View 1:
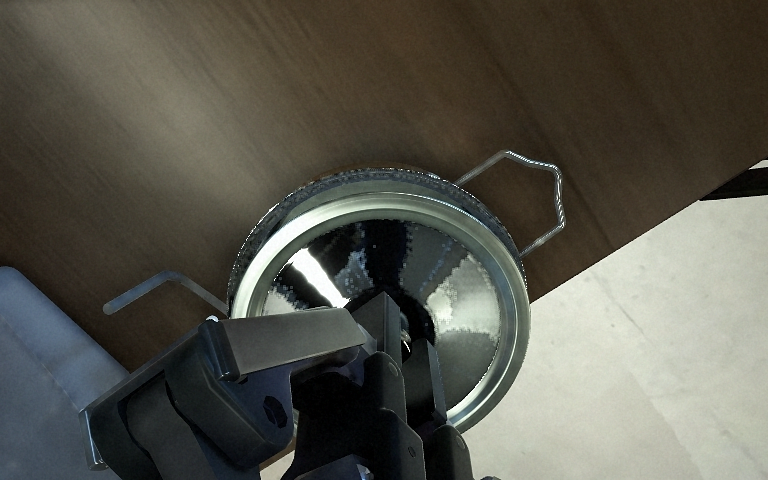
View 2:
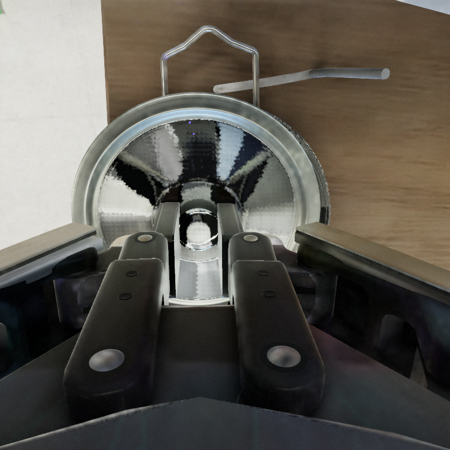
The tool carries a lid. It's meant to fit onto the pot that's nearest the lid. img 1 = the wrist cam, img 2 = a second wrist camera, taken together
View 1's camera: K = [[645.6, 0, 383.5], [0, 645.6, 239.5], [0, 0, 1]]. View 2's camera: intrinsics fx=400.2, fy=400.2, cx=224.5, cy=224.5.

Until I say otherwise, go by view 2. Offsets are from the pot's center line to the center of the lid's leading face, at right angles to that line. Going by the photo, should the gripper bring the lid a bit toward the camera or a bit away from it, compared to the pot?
A bit away from the camera, 3 mm.
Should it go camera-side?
No.
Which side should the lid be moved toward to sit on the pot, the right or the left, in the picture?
right
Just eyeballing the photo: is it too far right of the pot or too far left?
It's too far left.
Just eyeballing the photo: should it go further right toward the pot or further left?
It should go further right.
